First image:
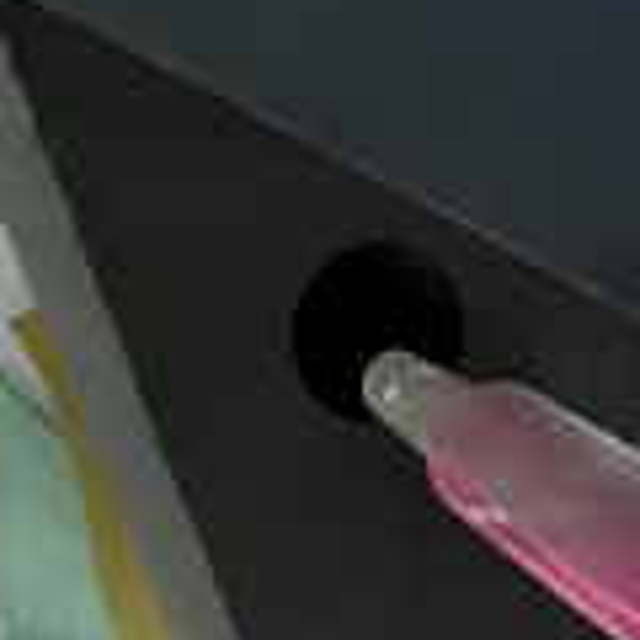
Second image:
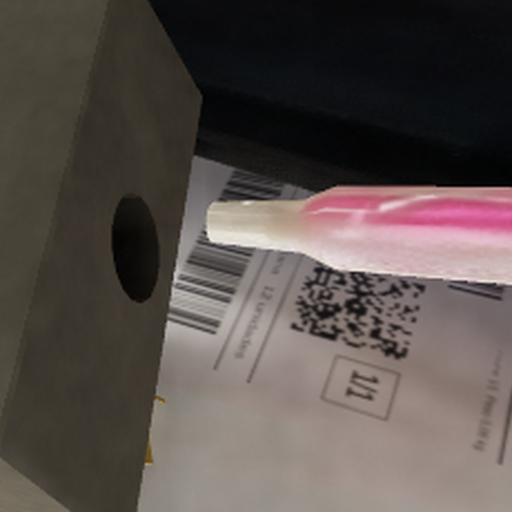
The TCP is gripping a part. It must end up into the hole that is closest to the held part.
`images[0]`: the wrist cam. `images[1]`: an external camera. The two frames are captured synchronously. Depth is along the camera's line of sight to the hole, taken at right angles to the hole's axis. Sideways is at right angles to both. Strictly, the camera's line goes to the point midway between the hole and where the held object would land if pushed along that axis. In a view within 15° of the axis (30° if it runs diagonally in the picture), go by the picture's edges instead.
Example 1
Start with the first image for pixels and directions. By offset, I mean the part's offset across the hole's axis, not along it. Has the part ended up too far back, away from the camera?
No

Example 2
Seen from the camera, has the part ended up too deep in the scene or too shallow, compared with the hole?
Too shallow

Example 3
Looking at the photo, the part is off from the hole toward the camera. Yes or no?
Yes

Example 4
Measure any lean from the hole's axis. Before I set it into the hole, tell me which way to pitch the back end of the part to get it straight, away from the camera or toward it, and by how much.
Toward the camera by 7°

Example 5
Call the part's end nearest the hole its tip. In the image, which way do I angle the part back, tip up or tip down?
Tip down

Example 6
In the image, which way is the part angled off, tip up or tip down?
Tip up

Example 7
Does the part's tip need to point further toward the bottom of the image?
Yes

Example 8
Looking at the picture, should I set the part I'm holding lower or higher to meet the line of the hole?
higher

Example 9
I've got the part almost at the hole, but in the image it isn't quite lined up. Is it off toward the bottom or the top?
bottom
